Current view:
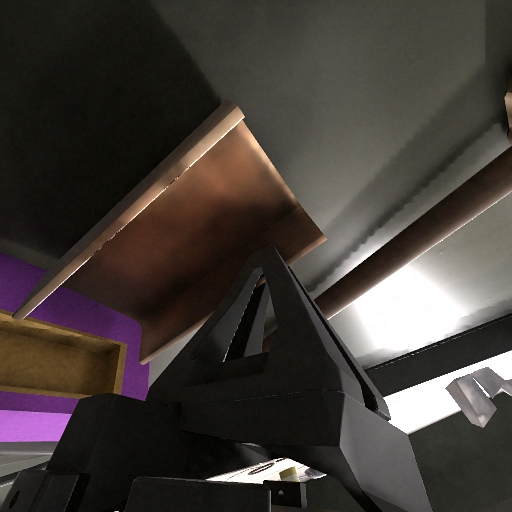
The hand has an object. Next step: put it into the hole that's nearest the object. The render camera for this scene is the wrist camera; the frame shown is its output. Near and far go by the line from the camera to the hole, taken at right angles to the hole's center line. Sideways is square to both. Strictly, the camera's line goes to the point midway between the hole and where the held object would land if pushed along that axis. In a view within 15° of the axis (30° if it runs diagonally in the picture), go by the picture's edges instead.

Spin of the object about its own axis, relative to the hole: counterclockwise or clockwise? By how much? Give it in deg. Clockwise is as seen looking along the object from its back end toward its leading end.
6° clockwise
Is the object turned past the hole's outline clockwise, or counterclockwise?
clockwise
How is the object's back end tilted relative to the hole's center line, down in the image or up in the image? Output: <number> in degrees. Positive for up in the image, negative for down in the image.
-1
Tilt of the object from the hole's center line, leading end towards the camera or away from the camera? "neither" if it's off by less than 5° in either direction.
neither
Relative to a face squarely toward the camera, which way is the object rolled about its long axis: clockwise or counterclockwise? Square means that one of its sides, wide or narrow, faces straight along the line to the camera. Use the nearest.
Counterclockwise
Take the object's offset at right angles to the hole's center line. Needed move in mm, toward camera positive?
17.1 mm
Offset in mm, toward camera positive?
-17.1 mm
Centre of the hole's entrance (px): (53, 357)
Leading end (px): (98, 320)
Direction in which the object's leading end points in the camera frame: [-0.79, 0.57, 0.23]
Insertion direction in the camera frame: [-0.77, 0.59, 0.23]
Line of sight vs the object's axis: 42°
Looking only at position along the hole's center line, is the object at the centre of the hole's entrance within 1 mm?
No
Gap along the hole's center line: 0.0177 m
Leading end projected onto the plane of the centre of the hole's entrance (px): (79, 336)
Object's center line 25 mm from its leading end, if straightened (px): (127, 296)
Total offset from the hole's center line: 0.0171 m
